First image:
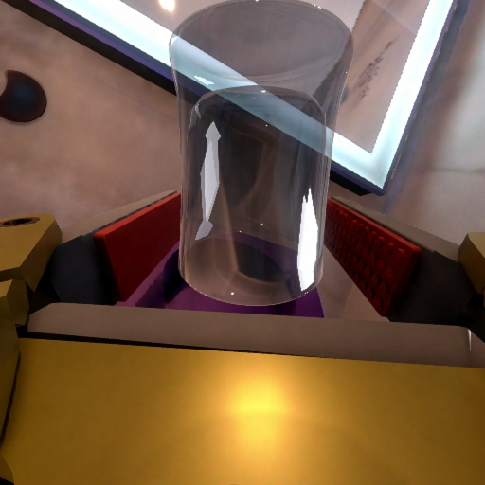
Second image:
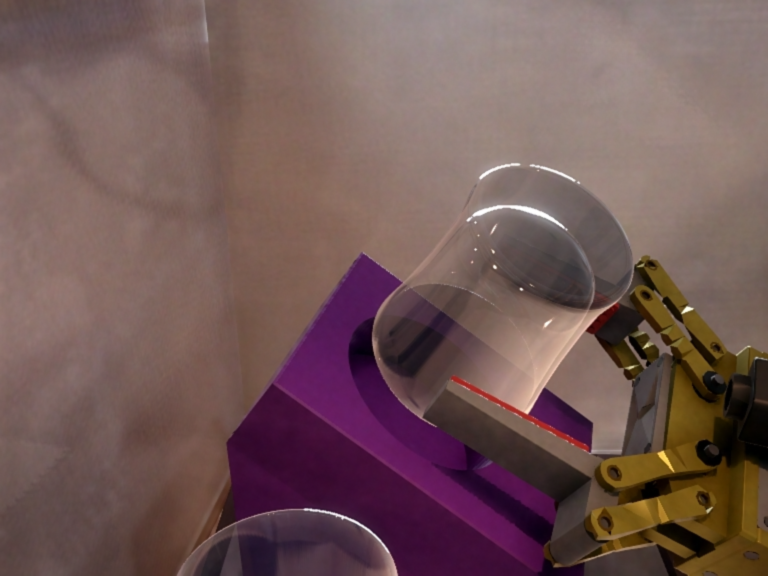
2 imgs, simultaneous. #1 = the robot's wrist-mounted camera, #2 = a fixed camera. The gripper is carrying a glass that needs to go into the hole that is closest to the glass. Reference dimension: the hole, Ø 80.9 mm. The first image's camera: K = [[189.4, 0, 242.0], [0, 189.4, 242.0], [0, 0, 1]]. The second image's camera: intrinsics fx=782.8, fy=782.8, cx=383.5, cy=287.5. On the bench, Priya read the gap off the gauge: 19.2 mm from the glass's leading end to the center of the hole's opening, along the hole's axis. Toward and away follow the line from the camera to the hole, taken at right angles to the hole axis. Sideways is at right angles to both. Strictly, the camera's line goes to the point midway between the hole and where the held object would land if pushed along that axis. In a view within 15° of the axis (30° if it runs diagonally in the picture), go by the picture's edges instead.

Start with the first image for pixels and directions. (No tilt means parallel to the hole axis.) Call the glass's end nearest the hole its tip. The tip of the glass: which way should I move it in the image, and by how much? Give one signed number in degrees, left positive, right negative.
17°

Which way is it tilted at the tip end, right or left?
right

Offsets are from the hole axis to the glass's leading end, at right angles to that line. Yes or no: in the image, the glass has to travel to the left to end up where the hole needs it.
Yes

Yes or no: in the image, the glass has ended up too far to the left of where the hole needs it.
No

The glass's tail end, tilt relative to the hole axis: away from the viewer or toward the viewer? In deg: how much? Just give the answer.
away, 6°

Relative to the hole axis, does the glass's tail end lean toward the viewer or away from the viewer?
away
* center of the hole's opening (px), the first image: [233, 278]
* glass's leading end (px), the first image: [249, 257]
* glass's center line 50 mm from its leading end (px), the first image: [254, 158]
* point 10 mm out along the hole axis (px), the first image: [238, 267]
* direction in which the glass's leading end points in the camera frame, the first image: [-0.03, 0.90, 0.43]
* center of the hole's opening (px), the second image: [429, 387]
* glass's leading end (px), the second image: [456, 354]
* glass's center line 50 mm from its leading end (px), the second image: [510, 285]
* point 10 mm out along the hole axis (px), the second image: [443, 373]
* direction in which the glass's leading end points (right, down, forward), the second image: [-0.33, 0.58, 0.75]
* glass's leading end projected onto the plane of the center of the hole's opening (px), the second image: [430, 381]
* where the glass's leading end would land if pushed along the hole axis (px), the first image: [240, 280]

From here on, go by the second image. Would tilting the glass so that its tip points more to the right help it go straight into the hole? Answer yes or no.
no

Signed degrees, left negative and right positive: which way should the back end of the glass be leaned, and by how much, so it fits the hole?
+4°
